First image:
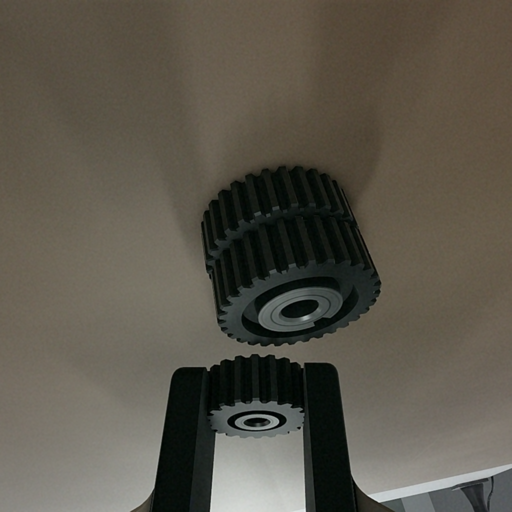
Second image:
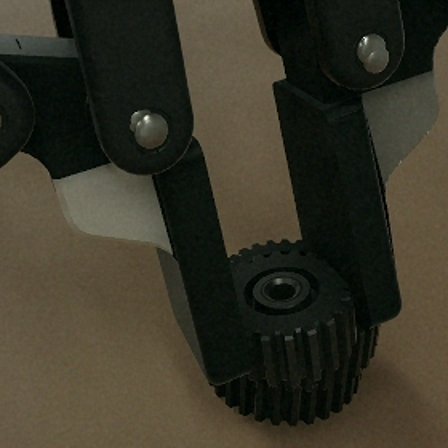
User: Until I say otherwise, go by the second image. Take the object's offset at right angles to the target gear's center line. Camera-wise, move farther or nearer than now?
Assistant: Farther

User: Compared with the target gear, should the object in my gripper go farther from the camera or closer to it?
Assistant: It should go farther from the camera.

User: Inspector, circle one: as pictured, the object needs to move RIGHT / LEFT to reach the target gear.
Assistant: Right

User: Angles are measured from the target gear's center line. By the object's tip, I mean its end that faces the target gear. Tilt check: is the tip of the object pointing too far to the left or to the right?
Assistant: right

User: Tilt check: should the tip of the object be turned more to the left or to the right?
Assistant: left

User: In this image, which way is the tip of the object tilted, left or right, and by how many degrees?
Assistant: Right, 9.9 degrees
